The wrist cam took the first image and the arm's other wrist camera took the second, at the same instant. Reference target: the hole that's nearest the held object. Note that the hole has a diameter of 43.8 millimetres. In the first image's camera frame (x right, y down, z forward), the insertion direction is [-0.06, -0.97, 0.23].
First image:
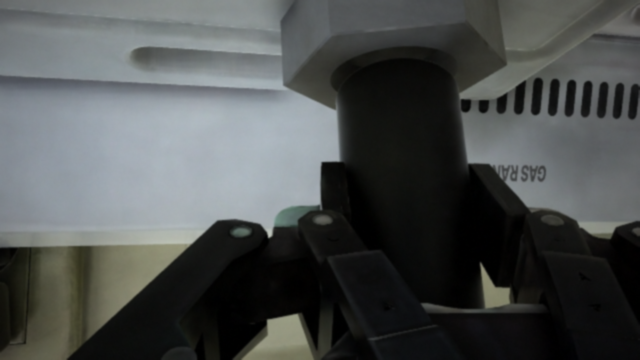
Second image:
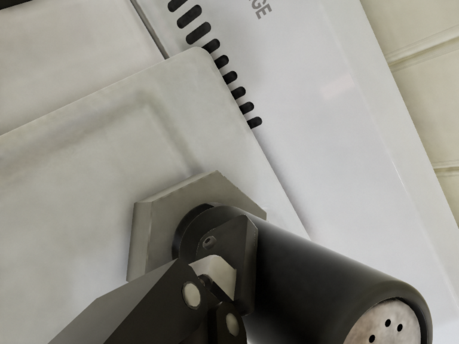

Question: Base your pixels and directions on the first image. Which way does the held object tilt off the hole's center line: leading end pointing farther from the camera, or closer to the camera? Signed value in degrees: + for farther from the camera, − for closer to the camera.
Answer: 14
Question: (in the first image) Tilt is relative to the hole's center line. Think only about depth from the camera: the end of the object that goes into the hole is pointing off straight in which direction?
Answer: Away from the camera
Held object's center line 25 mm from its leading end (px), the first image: [401, 158]
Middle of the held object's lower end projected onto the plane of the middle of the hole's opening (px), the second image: [212, 246]
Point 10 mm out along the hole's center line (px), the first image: [395, 104]
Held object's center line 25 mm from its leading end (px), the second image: [244, 265]
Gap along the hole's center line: 6.5 mm
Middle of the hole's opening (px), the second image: [212, 246]
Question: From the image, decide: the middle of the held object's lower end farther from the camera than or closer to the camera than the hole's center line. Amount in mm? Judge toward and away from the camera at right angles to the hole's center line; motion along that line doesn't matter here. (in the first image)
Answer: 0.2 mm farther
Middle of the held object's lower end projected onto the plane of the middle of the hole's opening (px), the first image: [394, 76]
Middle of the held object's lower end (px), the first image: [396, 94]
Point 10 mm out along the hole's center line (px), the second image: [223, 248]
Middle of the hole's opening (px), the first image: [393, 76]
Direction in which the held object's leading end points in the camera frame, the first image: [-0.01, -0.89, 0.46]
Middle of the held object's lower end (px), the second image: [219, 247]
